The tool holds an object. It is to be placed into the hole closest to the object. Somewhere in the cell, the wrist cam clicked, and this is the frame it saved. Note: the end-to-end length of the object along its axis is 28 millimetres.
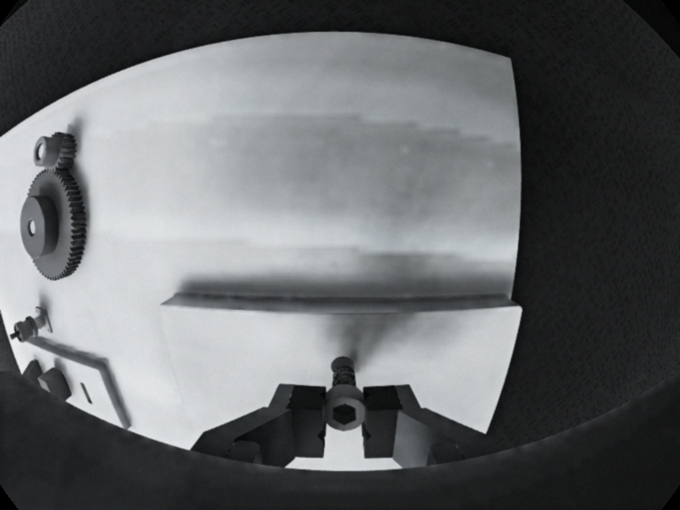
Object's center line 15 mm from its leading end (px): [344, 393]
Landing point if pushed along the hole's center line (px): [343, 371]
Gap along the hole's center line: 2.4 mm
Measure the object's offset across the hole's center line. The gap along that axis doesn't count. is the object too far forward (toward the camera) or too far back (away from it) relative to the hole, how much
too far back, 2.3 mm
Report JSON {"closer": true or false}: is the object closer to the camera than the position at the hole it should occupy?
{"closer": false}
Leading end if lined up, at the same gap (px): [343, 369]
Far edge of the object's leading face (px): [344, 384]
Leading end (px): [344, 374]
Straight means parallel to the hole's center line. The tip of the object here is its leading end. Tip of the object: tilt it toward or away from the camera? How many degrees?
Toward, 9.4°
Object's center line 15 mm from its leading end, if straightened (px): [345, 399]
